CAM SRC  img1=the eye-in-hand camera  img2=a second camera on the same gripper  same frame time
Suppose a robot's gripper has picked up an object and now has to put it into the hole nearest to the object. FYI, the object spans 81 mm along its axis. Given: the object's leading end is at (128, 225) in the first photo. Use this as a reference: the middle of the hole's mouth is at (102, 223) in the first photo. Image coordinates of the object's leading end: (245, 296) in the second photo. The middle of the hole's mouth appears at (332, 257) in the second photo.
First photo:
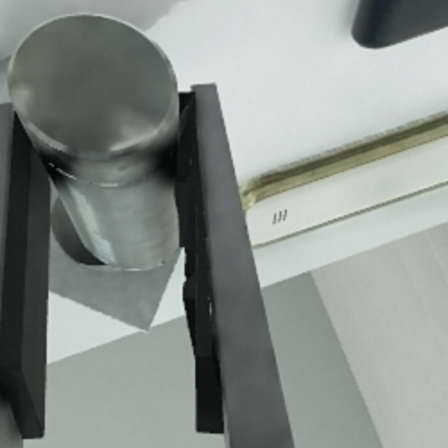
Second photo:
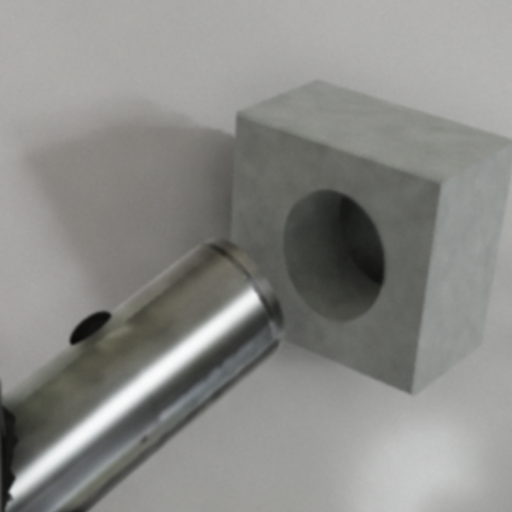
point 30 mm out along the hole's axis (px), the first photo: (127, 228)
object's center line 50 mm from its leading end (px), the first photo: (115, 146)
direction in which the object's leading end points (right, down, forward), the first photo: [0.10, 0.30, 0.95]
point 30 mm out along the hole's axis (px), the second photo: (225, 319)
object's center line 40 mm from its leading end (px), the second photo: (52, 442)
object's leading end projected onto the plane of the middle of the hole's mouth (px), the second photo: (328, 249)
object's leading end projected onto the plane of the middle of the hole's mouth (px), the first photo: (109, 221)
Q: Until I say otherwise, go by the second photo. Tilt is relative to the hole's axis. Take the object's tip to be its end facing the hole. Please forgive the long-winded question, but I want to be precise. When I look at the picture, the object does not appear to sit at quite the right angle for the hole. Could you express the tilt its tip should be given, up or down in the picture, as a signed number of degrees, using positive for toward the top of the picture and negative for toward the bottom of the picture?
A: -7°
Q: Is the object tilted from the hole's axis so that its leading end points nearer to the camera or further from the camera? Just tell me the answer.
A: nearer
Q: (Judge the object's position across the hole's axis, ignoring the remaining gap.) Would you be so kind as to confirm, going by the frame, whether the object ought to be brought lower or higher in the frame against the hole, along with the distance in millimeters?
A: Lower, 2 mm
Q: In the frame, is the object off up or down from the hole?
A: up
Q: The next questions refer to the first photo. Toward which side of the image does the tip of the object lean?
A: Right
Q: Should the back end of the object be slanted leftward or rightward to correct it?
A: It should be slanted rightward.
